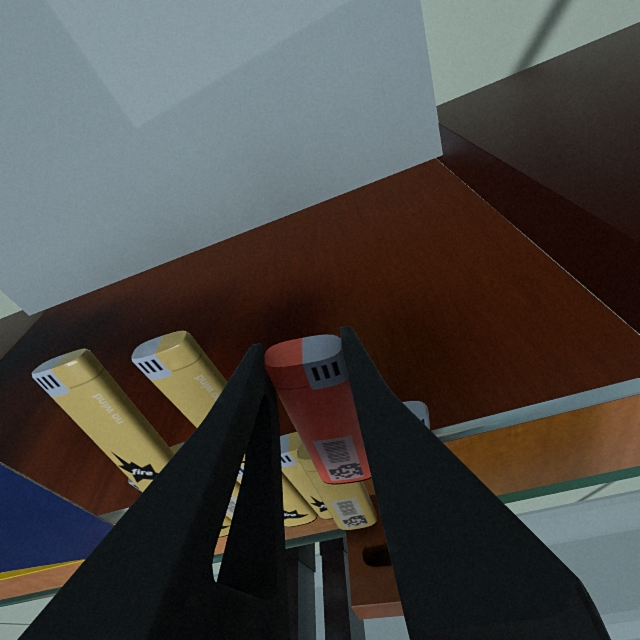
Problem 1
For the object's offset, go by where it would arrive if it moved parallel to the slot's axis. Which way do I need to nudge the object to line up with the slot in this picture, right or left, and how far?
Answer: Right, 2.8 mm
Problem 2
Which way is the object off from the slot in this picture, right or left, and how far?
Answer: Left, 2.8 mm
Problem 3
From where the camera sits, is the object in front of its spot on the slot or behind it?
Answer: behind
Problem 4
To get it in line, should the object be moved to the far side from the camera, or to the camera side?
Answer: To the camera side, 6.3 mm.
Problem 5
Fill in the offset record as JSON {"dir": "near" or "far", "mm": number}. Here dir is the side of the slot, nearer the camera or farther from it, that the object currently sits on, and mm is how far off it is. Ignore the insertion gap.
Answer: {"dir": "far", "mm": 6.3}
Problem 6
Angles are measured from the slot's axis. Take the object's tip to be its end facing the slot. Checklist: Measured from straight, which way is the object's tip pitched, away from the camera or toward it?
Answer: The tip is pitched 4° away from the camera.
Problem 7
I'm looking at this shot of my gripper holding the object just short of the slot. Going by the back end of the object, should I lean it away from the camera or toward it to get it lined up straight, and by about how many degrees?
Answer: Away from the camera, 4°
